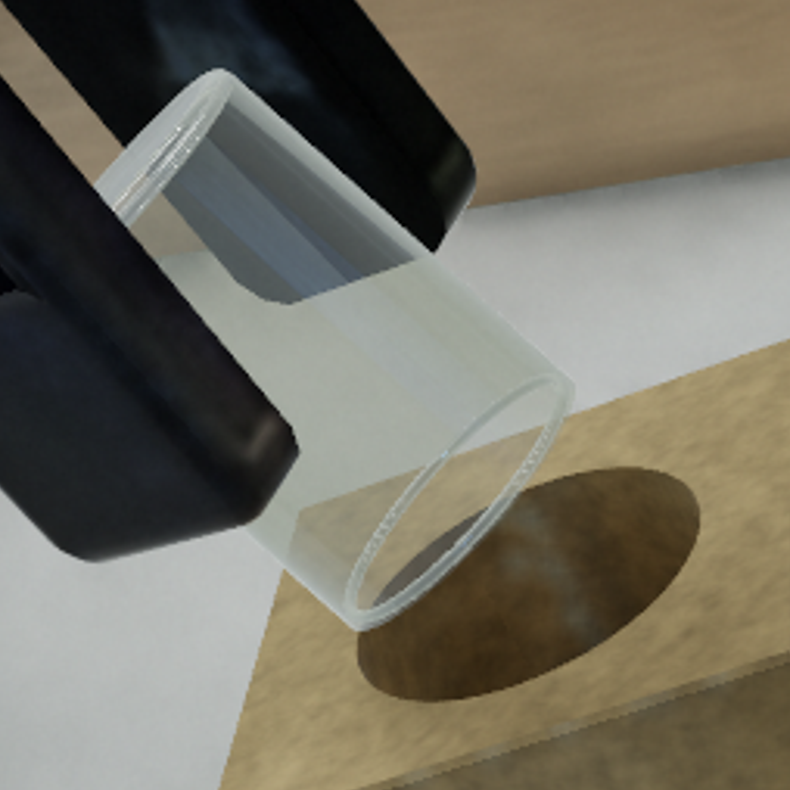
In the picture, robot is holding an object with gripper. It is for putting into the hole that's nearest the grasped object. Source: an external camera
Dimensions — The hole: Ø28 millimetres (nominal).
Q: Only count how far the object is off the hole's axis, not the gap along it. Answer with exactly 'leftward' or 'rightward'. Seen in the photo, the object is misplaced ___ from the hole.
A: leftward

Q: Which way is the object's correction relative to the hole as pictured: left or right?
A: Right

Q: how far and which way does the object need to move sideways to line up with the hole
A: 1.6 mm right

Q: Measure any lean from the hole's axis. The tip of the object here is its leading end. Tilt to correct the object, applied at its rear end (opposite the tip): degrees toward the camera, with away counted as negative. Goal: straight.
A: 10°

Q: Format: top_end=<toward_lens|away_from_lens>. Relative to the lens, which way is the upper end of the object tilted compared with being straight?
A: top_end=away_from_lens

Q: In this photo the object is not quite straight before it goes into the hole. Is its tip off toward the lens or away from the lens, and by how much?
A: Toward the lens, 10°

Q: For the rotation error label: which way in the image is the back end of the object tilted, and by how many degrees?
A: Left, 20°
